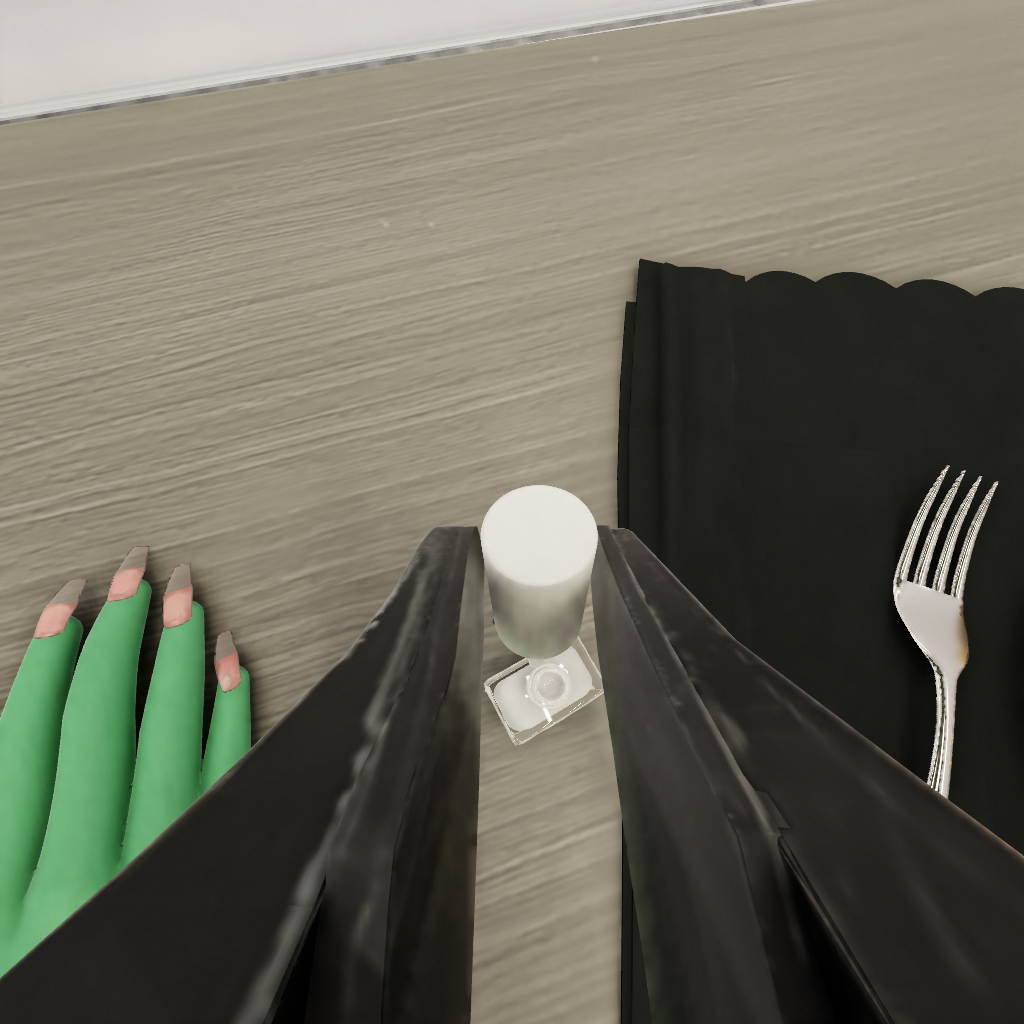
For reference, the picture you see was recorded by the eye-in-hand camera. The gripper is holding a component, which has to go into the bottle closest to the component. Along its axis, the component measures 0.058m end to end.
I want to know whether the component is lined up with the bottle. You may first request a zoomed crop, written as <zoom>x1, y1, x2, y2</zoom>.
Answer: <zoom>490, 610, 600, 720</zoom>
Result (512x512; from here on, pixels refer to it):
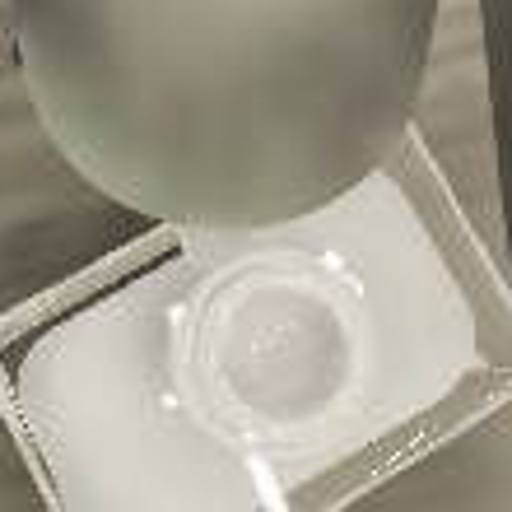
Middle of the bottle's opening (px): (284, 352)
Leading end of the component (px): (220, 247)
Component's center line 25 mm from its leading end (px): (222, 52)
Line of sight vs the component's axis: 17°
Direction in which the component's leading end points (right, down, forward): [0.04, 0.55, 0.84]
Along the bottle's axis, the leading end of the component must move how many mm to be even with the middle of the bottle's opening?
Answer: Can't tell exactly from nearly end-on: roughly 19 to 36 mm. A look from the side would settle it.
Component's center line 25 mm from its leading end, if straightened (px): (274, 209)
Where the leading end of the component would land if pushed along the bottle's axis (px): (181, 274)
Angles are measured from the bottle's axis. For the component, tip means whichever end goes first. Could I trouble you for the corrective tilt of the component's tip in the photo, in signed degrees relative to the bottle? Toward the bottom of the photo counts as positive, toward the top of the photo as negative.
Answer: -14°
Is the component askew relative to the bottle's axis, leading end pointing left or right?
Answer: Right
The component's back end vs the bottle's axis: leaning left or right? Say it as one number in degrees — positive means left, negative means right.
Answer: 4
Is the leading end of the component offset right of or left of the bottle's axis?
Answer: Left
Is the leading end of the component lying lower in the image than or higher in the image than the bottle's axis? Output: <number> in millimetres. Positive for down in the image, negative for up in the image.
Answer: -4.3
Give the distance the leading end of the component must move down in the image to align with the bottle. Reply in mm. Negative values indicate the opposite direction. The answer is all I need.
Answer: 4.3
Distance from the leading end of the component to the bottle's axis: 7.3 mm
